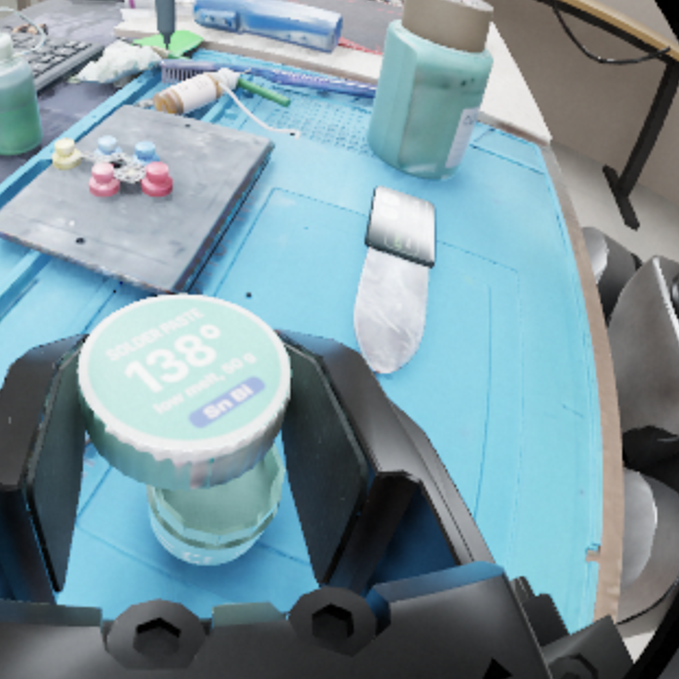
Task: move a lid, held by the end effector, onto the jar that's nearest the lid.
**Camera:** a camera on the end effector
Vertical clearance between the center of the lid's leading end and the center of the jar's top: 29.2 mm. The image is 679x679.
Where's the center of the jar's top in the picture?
[218, 470]

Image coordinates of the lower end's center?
[182, 404]

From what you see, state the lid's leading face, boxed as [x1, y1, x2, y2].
[83, 336, 280, 491]

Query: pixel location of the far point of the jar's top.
[227, 413]

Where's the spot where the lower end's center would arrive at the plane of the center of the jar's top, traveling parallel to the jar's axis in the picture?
[177, 465]

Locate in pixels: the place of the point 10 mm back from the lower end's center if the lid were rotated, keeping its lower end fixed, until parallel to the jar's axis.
[184, 375]

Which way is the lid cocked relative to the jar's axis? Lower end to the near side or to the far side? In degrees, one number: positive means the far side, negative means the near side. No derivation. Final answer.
-8

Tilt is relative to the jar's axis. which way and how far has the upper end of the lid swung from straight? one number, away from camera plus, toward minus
+8°
